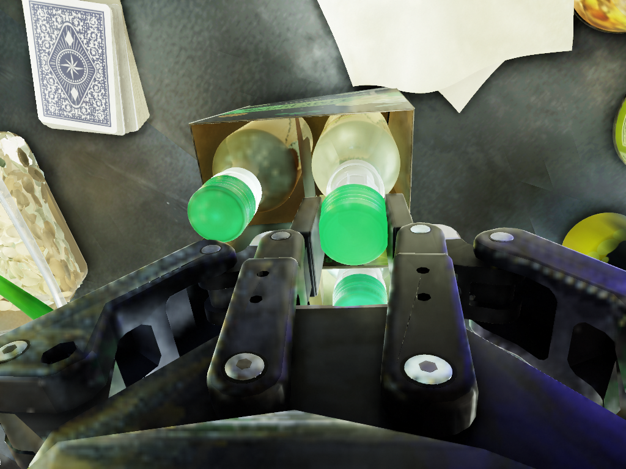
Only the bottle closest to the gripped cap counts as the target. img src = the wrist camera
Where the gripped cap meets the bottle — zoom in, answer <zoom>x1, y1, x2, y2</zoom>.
<zoom>300, 160, 410, 270</zoom>
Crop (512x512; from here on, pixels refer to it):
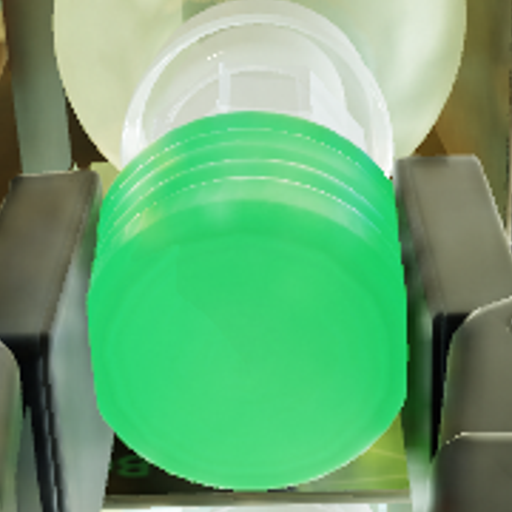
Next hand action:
Tilt the gripped cap's tail end 8° nearer to the camera, pivoting on its leading end. Then guide it straight on.
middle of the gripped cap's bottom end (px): (251, 244)
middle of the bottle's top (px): (254, 215)
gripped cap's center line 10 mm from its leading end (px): (248, 306)
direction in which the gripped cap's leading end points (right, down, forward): [0.11, -0.52, 0.85]
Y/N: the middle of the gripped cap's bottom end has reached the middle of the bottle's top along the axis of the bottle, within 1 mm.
no
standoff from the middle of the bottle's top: 7.6 mm
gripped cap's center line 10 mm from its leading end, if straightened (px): (250, 290)
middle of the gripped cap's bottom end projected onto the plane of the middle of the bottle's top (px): (252, 213)
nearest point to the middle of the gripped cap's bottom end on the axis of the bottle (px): (254, 247)
